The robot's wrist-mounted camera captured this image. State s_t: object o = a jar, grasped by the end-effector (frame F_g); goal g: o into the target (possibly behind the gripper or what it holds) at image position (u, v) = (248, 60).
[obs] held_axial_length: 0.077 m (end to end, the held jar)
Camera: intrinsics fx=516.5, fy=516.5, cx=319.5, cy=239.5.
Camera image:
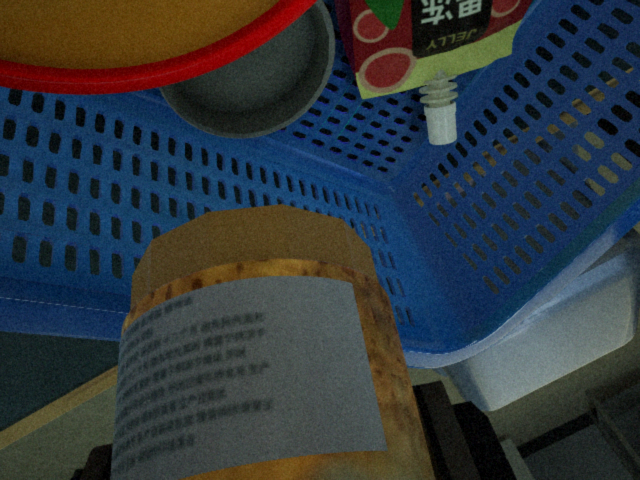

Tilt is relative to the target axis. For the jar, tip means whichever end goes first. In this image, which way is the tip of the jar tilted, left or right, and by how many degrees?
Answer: Right, 11 degrees
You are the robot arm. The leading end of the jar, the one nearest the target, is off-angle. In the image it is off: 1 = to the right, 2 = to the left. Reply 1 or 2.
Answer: 1
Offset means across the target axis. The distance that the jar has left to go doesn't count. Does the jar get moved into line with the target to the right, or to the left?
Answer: right
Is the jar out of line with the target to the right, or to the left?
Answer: left
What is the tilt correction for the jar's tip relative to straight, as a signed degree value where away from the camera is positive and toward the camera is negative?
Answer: +8°
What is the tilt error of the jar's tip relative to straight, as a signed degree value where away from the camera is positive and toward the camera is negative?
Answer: -8°
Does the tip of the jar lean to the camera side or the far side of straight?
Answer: It leans to the camera side, by 8°.
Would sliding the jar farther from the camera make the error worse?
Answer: Yes
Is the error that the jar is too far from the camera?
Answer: Yes
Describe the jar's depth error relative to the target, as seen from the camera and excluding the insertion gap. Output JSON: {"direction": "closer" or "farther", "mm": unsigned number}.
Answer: {"direction": "farther", "mm": 10}
